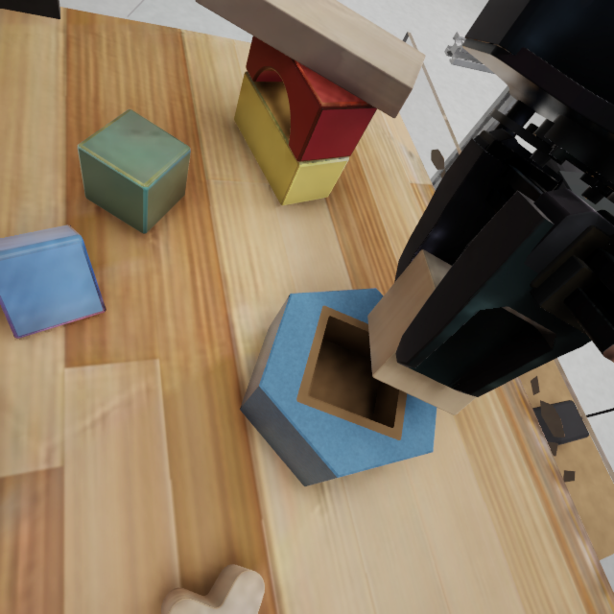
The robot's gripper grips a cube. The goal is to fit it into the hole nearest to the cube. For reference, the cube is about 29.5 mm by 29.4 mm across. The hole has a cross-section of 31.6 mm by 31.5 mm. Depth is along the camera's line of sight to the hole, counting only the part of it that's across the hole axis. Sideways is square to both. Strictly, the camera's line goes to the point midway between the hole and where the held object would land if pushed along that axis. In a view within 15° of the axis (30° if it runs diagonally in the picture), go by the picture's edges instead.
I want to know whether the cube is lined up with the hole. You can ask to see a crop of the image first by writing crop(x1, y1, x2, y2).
crop(250, 250, 500, 500)
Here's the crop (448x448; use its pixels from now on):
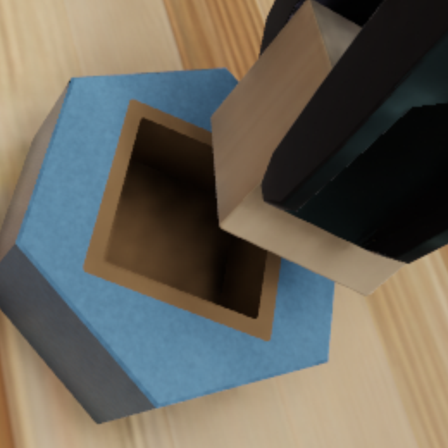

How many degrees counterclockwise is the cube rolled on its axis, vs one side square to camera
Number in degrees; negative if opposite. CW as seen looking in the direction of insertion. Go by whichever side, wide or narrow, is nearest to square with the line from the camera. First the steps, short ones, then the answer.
Across its leading end, its midline runs from (212, 168) to (349, 234)
Square to the camera, that would run from (221, 144) to (347, 263)
So it's rolled about 33° counterclockwise
Answer: 33

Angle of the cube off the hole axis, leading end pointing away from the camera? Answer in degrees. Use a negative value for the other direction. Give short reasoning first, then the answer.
Leading end at (282, 202)
10 mm back along its center line: (318, 165)
If it were straight, that would be at (315, 181)
The difference has a component of 16.3 px away from the camera
At about 4.52 px/mm, that's 16.3 / 4.52 = 3.6 mm
Its tail end leans asin(3.6 / 10) = 21° that way, so its leading end points towards the camera
Answer: -21

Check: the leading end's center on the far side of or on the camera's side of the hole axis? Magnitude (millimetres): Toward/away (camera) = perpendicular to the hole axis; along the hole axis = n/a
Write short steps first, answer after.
Leading end at (282, 202), hole at (197, 214)
Gap along the axis ≈ 16.8 mm
Pushed straight in, it lands at (236, 231)
Its miss has a component of 23.1 px away from the camera
Scale that way ≈ 4.28 px/mm
Offset = 23.1 / 4.28 = 5.4 mm
Answer: Far side, 5.4 mm

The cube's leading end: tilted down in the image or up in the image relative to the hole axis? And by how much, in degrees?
Down, 11°
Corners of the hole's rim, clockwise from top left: (141, 116), (278, 174), (257, 320), (102, 260)
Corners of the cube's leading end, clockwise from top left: (208, 117), (335, 181), (367, 298), (217, 228)
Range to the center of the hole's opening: 14.8 cm
